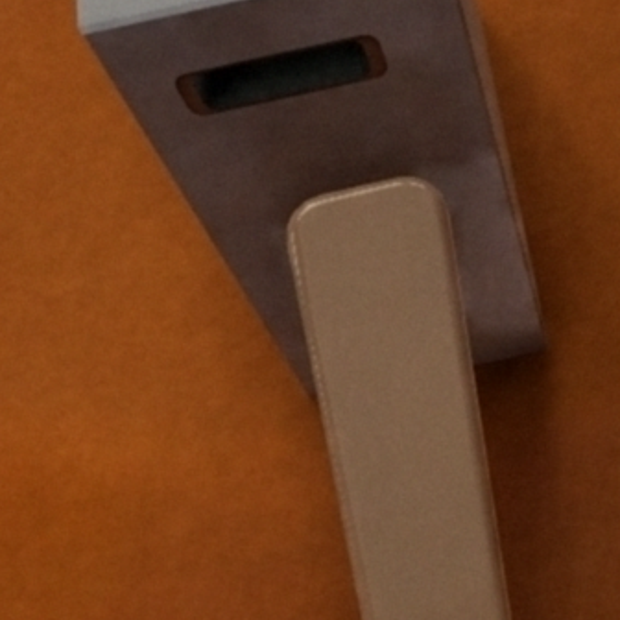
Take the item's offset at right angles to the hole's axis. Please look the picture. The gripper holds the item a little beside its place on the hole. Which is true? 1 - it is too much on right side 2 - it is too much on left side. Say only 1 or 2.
1

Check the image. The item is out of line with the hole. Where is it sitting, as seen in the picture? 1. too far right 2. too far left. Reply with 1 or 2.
1

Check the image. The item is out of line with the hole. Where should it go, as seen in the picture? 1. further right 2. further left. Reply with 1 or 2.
2

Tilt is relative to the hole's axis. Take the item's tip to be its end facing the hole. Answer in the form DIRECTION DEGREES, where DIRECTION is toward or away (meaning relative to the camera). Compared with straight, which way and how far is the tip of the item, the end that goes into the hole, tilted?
toward 3
